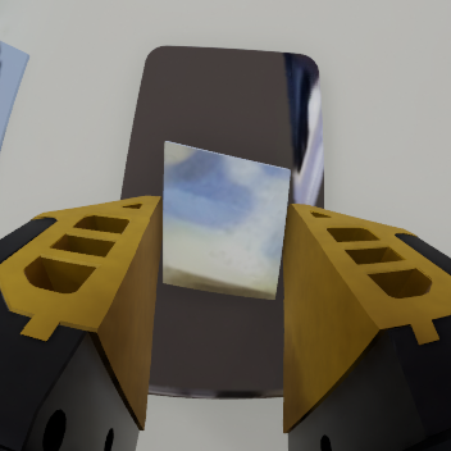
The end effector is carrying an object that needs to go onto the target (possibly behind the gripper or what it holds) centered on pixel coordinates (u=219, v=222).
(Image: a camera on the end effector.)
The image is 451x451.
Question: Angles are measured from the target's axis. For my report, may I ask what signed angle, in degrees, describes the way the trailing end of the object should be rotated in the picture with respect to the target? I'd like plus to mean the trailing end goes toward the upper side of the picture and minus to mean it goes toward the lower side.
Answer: +18°
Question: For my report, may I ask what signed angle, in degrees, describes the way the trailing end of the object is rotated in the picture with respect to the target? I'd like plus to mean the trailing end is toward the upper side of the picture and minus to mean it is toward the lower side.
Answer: -18°
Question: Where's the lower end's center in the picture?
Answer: (222, 223)
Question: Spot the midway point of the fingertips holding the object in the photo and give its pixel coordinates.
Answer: (225, 212)
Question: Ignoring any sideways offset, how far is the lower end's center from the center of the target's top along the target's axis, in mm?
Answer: Can't tell exactly when looking along the axis: about 8 to 20 mm. A look from the side would help.
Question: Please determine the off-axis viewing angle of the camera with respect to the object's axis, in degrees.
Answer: 17°
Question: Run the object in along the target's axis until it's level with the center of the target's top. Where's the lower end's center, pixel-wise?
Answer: (222, 224)
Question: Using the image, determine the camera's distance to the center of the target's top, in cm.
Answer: 11.2 cm
